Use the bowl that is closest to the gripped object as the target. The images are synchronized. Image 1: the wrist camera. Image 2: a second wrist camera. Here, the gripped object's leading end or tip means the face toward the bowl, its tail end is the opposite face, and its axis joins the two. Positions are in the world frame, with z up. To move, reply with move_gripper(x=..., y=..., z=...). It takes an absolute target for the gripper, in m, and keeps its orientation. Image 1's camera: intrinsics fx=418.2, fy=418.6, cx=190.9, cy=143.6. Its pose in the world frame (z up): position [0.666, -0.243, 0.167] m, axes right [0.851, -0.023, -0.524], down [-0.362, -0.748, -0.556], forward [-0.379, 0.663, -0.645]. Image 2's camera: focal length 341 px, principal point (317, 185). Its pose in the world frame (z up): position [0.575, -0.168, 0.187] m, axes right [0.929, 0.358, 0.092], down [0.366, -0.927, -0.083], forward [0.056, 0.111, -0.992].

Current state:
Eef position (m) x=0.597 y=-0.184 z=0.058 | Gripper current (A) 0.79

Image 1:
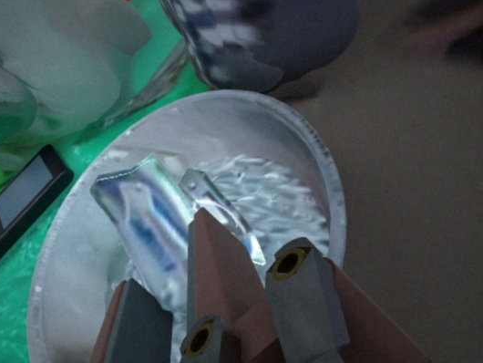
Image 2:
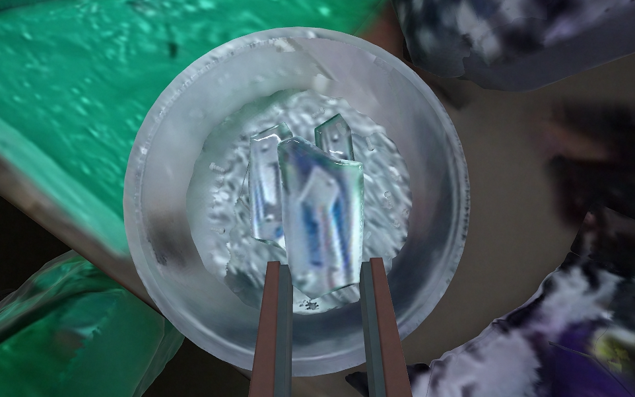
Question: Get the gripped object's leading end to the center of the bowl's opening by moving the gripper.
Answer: move_gripper(x=0.586, y=-0.172, z=0.045)

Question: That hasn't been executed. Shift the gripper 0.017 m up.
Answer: move_gripper(x=0.597, y=-0.184, z=0.075)
